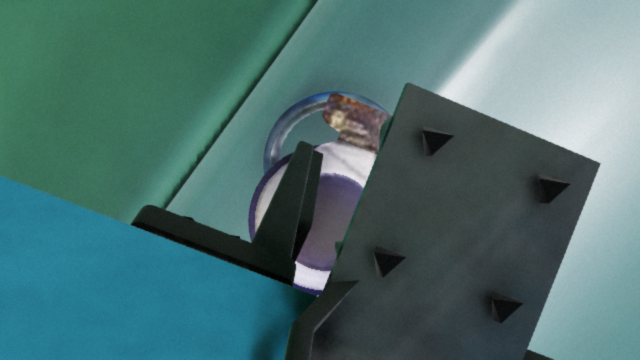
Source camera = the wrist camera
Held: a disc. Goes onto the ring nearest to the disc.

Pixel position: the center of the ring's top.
[336, 165]
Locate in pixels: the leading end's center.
[335, 198]
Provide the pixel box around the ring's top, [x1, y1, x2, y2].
[263, 94, 407, 231]
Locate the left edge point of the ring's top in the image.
[262, 172]
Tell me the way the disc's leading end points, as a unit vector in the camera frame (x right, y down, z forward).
[-0.02, -0.22, 0.98]
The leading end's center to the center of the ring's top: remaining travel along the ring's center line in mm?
39.4 mm
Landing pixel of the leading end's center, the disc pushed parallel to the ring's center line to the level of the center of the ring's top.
[332, 154]
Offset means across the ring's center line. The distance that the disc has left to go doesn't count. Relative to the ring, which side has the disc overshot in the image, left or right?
Left
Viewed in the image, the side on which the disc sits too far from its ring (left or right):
Left
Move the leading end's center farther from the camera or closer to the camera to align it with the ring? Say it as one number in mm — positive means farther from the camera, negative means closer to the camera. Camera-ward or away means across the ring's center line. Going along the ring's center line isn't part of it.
4.1
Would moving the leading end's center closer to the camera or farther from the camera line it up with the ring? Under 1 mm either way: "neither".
farther
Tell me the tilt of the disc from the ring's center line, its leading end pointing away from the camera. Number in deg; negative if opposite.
7
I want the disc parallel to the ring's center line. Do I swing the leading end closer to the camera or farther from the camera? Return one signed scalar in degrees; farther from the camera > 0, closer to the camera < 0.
-7
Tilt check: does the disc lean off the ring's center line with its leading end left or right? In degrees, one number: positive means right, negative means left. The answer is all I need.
-1
